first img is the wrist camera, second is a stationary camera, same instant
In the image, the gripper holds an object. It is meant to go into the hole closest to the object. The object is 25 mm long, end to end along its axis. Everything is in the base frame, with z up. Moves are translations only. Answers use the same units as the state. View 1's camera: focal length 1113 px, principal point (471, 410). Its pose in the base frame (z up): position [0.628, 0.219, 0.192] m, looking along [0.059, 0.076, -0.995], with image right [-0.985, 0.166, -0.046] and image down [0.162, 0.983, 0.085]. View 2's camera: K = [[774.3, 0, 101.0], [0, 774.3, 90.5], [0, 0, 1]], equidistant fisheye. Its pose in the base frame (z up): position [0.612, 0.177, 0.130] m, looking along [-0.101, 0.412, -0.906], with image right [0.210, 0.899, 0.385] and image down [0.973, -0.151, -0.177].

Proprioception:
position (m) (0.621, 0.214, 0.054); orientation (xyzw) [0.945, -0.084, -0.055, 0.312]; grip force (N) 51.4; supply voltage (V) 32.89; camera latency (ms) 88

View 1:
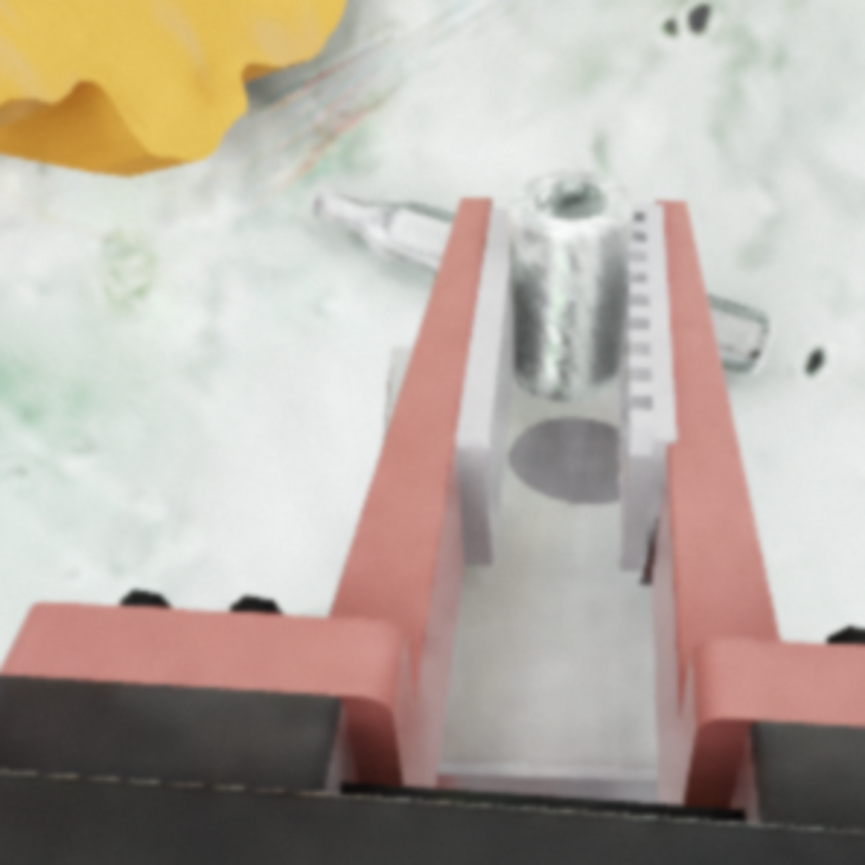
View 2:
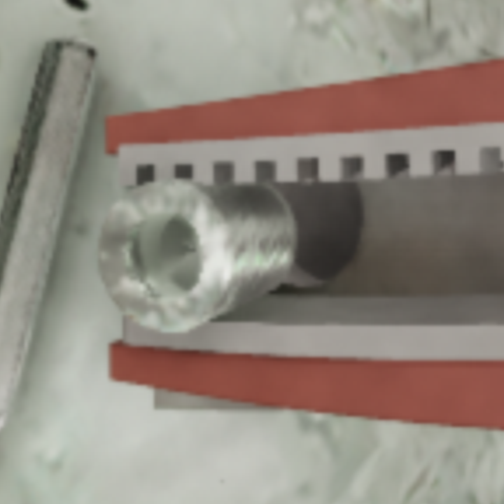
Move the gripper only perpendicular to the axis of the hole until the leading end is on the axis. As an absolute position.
(0.618, 0.216, 0.056)

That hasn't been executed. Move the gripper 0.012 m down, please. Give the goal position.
(0.621, 0.214, 0.042)
